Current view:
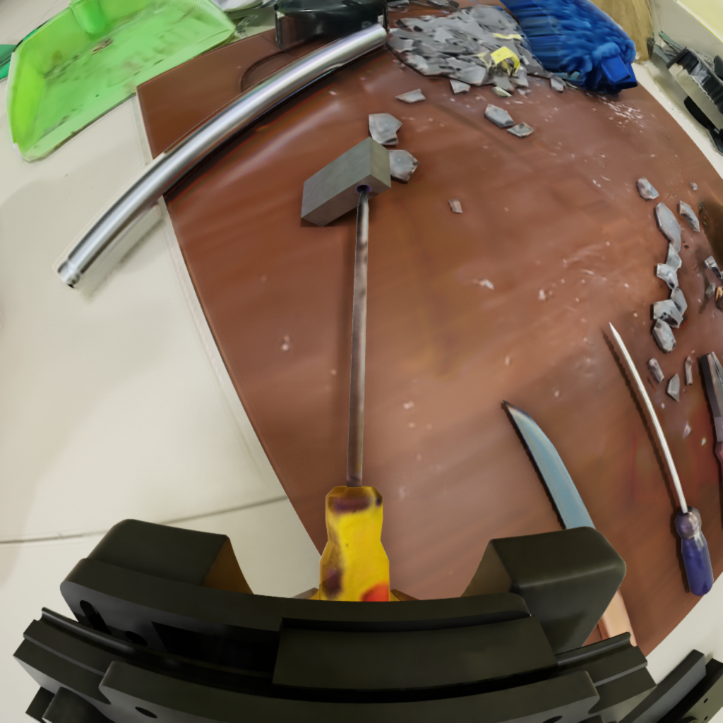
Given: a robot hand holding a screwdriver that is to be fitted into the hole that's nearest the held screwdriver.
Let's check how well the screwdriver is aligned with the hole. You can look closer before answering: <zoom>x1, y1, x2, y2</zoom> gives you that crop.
<zoom>300, 160, 400, 260</zoom>
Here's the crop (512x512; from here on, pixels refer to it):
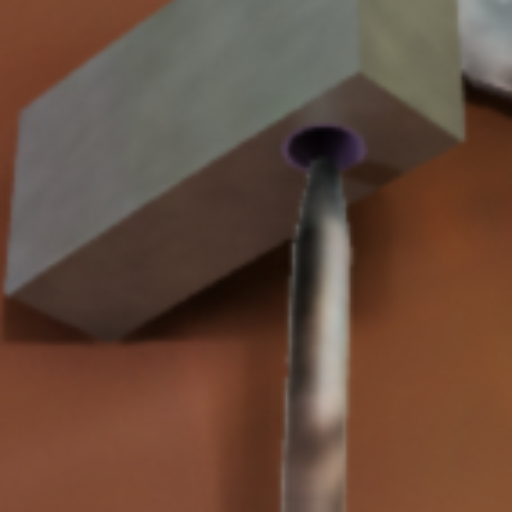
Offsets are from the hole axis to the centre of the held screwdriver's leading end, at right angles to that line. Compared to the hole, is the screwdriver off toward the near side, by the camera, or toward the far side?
Toward the far side, 2 mm.
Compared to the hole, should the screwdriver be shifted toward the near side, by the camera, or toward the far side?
Toward the near side, 2 mm.
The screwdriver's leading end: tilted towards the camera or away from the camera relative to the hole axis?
Away
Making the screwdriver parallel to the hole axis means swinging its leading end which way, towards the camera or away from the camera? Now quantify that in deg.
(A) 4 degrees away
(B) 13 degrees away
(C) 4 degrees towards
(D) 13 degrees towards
C
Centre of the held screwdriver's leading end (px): [324, 167]
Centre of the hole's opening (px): [324, 149]
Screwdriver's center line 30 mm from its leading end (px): [323, 387]
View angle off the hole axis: 51 degrees
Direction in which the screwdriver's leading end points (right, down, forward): [0.00, -0.96, 0.28]
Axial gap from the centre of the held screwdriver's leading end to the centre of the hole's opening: 0.1 cm
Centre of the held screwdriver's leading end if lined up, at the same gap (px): [324, 156]
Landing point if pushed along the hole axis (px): [324, 159]
